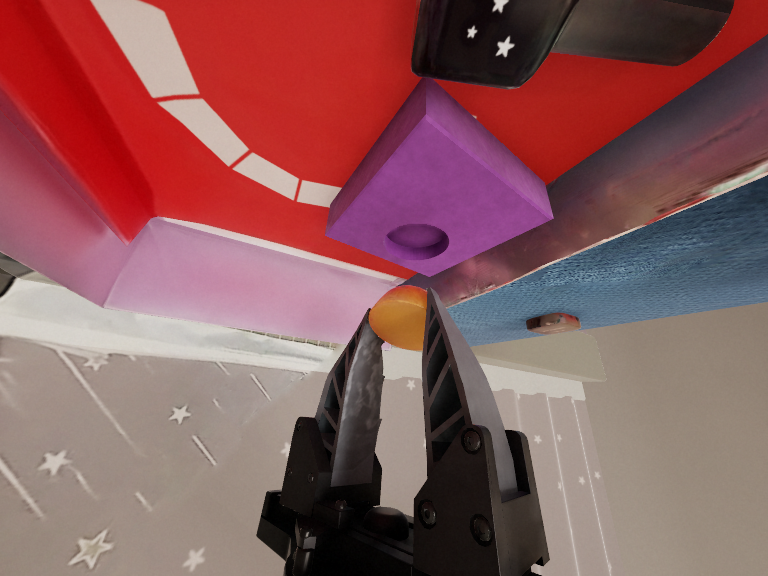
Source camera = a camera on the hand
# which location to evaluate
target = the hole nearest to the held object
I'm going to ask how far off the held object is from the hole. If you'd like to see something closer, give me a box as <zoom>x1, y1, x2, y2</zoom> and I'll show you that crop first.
<zoom>330, 170, 520, 360</zoom>
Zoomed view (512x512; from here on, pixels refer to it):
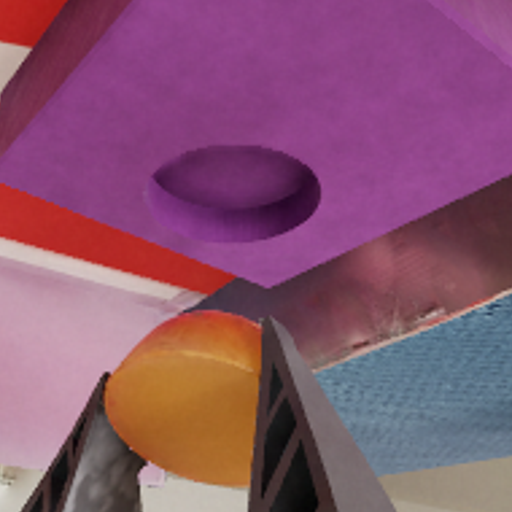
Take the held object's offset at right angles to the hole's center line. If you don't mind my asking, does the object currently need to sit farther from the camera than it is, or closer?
closer
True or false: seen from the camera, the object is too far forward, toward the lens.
False
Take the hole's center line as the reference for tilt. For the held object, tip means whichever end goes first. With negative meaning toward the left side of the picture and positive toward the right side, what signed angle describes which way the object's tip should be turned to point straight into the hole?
-11°
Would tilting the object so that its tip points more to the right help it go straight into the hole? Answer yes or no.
no
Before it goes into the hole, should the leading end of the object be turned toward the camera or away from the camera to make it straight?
toward
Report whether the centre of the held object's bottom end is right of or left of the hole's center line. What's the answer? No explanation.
left
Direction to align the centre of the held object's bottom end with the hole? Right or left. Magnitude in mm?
right, 1.6 mm
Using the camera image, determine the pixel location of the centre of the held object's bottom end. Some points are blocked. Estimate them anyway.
(221, 362)
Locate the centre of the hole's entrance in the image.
(231, 199)
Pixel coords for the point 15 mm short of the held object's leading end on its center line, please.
(204, 420)
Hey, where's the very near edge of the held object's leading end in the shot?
(227, 308)
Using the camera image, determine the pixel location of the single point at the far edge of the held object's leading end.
(215, 408)
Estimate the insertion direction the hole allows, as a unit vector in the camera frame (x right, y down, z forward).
[0.06, -0.92, 0.40]
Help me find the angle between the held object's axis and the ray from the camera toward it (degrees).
49°
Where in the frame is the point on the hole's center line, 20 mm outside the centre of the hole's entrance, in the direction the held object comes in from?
(230, 280)
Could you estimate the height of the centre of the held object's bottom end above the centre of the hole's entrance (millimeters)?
37.4 mm
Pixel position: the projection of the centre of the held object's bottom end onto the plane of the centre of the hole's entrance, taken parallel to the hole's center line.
(223, 207)
